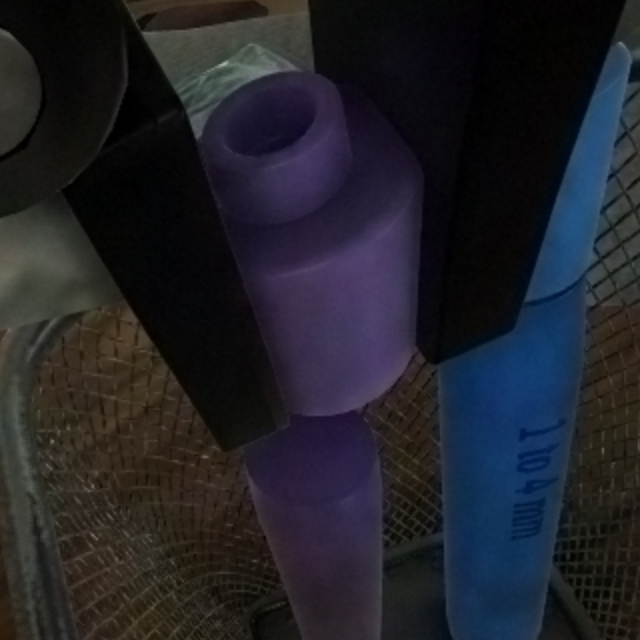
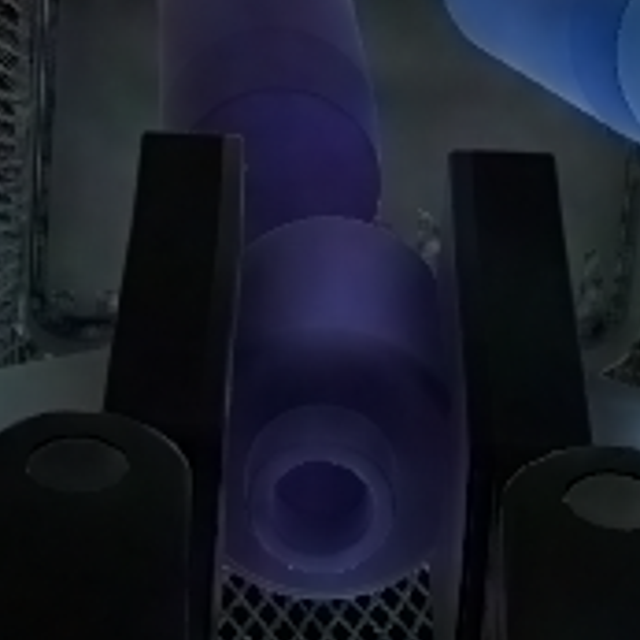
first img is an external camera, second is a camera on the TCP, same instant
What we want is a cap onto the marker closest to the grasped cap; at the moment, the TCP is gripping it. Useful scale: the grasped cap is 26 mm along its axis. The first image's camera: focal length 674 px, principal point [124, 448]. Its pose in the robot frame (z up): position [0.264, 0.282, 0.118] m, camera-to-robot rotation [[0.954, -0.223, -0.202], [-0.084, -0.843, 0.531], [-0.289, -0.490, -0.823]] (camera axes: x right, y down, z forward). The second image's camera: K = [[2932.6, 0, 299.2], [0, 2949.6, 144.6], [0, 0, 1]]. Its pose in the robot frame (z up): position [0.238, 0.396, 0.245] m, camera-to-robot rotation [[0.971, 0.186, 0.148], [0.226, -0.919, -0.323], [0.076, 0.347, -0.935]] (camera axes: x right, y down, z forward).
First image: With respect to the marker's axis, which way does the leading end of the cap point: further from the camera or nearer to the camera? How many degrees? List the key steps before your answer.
Leading end at [323, 346]
20 mm back along its center line: [286, 186]
If it were straight, that would be at [311, 170]
The difference has a component of 10.0 px nearer to the camera
At about 9.63 px/mm, that's 10.0 / 9.63 = 1.0 mm
Its tail end leans asin(1.0 / 20) = 3° that way, so its leading end points further from the camera
=> 3° further
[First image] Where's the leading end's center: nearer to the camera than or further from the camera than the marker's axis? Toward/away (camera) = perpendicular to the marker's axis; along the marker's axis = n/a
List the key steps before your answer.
The first image: leading end at [323, 346], marker at [308, 448]
The second image: leading end at [330, 321], marker at [276, 189]
Let g be the gap along the axis, d the offset away from the first image's camera, and s the offset to the right in the first image
s ≈ 2.6 mm
In the first image it looks 9.4 mm out along the axis: 0.49 g + 0.87 d - 0.03 s = 9.4
In the second image it looks 9.3 mm out along the axis: 0.37 g - 0.79 d + 0.48 s = 9.3
Solving: g = 20.4 mm, d = -0.6 mm
=> nearer
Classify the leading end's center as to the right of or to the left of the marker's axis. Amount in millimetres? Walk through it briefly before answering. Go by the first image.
Leading end at [323, 346], marker at [308, 448]
Gap along the axis ≈ 20.4 mm
Pushed straight on, it lands at [331, 451]
Its miss has a component of 22.9 px to the right
Scale that way ≈ 8.69 px/mm
Offset = 22.9 / 8.69 = 2.6 mm
=> 2.6 mm right
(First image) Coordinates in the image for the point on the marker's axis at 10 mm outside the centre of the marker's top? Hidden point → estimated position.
[302, 403]
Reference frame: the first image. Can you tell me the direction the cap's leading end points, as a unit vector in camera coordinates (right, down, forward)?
[0.37, 0.43, 0.82]
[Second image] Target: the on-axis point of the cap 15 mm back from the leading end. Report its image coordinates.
[326, 423]
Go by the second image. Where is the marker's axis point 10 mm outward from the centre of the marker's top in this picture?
[285, 241]
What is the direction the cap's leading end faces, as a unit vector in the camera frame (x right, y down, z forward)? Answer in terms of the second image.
[0.02, -0.36, 0.93]
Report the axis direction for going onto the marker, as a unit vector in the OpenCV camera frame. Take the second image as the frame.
[-0.08, -0.35, 0.93]
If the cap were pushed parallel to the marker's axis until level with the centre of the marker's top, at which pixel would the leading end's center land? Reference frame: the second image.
[306, 209]
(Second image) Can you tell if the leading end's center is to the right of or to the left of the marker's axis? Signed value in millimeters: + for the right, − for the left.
1.9
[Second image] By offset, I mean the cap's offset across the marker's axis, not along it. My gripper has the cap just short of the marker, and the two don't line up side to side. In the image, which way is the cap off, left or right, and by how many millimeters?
Right, 1.9 mm
